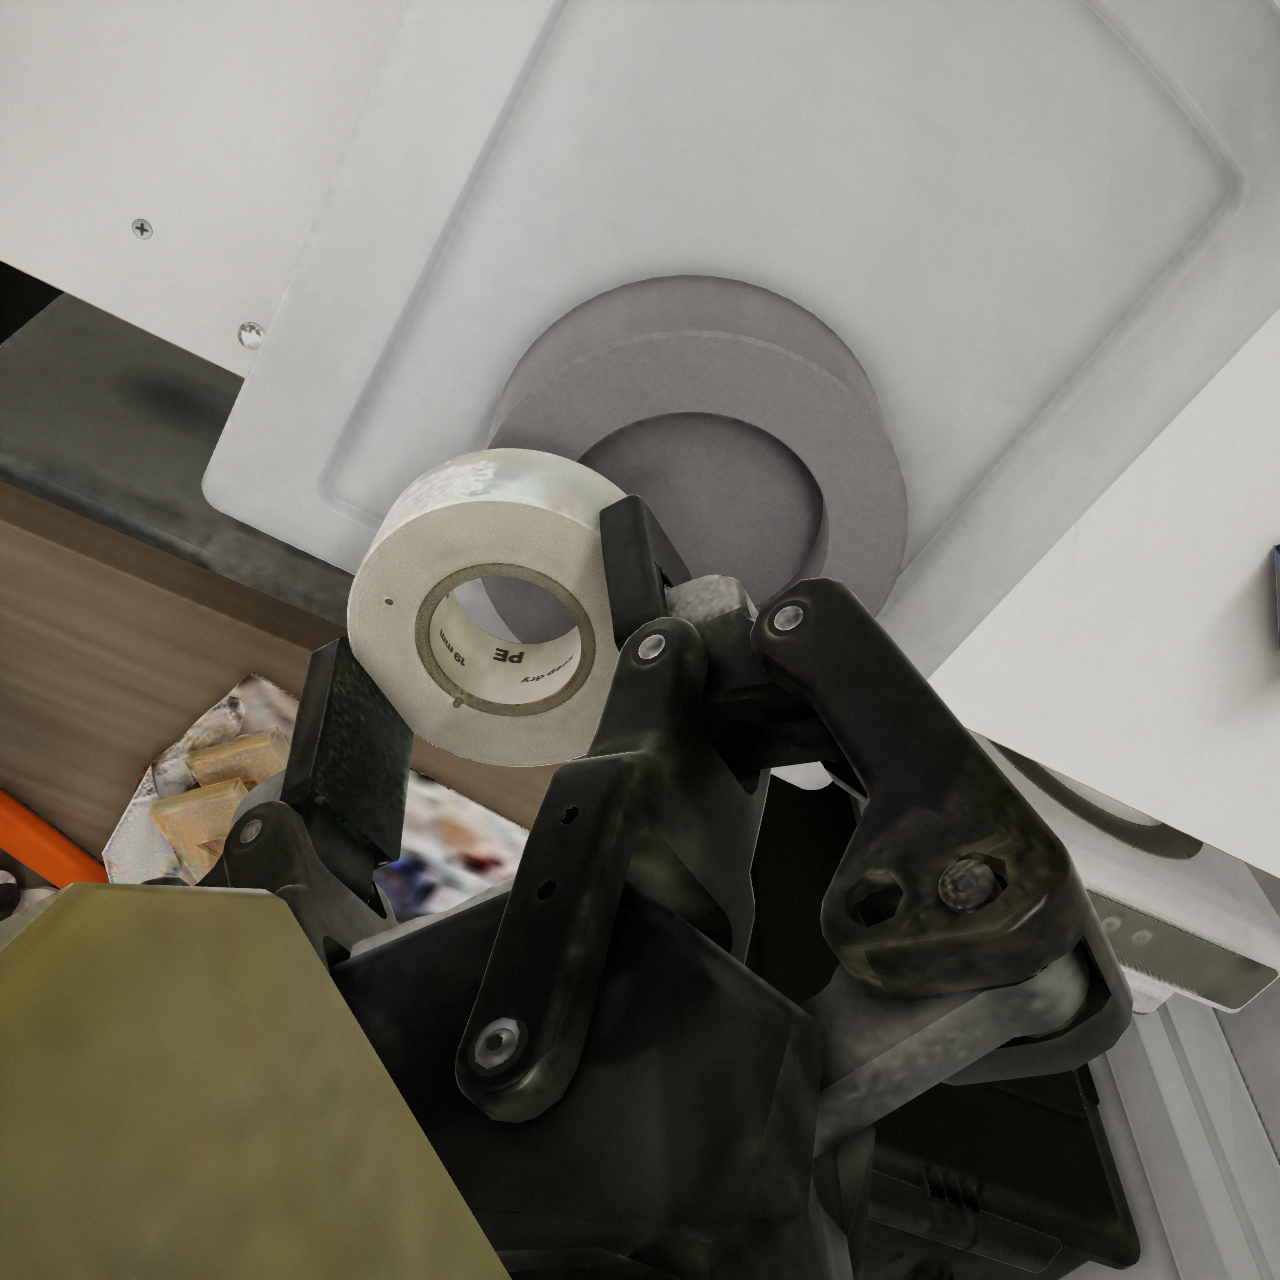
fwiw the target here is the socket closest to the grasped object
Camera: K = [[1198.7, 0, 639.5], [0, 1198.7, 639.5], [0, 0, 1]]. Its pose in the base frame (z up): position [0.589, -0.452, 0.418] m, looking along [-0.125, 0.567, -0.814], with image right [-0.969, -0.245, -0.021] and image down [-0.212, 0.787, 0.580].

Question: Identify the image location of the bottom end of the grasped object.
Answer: [522, 584]

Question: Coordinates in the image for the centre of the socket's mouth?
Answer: [688, 541]

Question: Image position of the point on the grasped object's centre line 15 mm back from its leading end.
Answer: [509, 627]

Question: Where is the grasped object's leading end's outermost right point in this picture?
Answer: [669, 599]

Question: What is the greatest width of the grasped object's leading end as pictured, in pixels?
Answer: 297

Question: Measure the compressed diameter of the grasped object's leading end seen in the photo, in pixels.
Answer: 252

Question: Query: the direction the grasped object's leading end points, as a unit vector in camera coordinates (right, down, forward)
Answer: [0.06, -0.54, 0.84]

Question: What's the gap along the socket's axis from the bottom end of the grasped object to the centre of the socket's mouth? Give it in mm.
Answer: 30 mm

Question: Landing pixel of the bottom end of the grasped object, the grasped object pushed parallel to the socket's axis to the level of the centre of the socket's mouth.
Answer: [536, 505]

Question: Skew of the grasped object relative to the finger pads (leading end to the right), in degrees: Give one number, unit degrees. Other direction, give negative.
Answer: 4

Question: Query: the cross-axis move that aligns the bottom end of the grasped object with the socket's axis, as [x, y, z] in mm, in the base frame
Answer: [-32.2, 0.3, 0.0]

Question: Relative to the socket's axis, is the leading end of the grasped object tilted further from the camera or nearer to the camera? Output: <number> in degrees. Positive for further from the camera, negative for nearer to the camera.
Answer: 3

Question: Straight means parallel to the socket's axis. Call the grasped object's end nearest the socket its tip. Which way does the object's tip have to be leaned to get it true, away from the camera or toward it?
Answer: Toward

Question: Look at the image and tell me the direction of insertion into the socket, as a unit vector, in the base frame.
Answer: [0.00, 0.00, -1.00]

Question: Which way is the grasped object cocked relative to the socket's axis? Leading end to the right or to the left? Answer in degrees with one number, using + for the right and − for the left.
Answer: 3

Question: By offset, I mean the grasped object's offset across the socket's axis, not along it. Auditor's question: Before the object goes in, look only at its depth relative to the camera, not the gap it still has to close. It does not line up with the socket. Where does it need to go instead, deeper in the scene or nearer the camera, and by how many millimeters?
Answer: Deeper in the scene, 6 mm

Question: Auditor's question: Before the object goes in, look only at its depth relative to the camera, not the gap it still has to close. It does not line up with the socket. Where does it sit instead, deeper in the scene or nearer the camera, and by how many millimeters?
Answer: Nearer the camera, 6 mm

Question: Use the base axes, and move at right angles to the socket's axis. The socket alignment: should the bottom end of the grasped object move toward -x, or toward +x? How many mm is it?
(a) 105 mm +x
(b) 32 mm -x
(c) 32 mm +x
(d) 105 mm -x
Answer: b
